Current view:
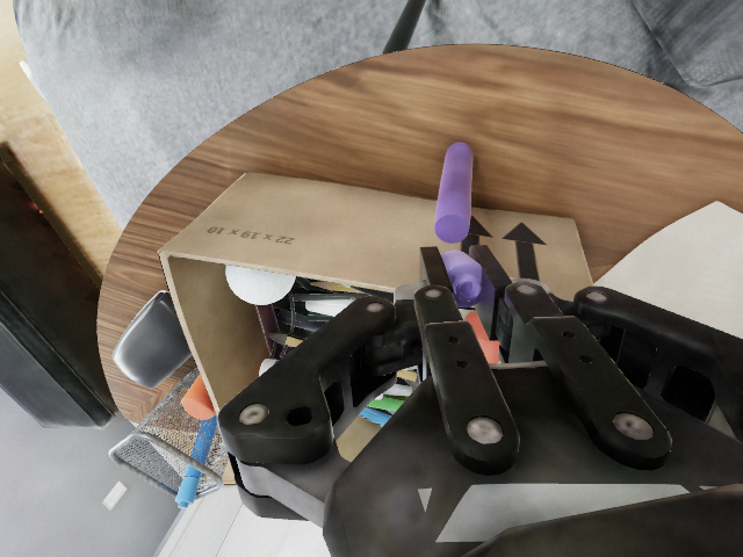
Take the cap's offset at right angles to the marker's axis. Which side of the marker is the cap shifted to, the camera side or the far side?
The far side, 2.5 mm.
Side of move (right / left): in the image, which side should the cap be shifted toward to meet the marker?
Left
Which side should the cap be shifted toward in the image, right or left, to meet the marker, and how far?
Left, 2.9 mm
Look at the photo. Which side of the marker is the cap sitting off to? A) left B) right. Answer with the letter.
B
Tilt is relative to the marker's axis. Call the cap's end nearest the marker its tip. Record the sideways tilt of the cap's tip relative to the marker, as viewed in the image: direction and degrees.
Left, 13°
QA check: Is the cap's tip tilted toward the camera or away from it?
The tip is tilted 19° away from the camera.
